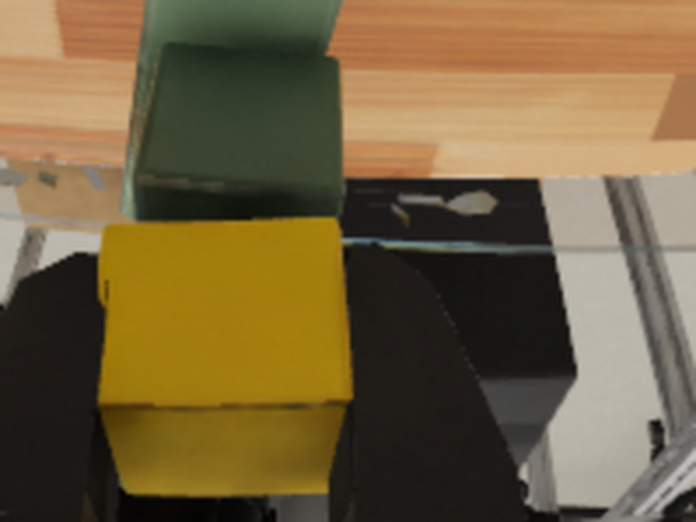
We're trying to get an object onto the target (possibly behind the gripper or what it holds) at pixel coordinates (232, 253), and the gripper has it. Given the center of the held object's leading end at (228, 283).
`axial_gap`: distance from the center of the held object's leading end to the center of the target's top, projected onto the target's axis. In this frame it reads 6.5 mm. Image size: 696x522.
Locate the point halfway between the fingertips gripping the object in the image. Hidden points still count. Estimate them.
(226, 298)
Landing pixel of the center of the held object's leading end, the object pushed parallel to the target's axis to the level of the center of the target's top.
(232, 245)
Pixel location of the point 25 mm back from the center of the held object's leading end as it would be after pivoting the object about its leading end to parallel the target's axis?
(210, 448)
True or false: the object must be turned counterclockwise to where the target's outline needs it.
False
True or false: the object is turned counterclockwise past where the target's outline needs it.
True
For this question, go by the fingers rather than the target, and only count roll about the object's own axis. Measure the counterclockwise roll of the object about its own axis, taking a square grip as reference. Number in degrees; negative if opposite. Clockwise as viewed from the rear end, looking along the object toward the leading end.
4
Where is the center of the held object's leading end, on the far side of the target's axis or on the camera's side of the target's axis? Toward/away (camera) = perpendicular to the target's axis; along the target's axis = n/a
camera's side
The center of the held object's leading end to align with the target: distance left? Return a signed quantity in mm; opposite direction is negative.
-0.2
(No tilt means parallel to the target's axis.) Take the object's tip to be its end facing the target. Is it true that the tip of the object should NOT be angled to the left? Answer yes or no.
yes
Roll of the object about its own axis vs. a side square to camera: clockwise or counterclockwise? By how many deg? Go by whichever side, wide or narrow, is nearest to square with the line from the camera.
counterclockwise, 5°
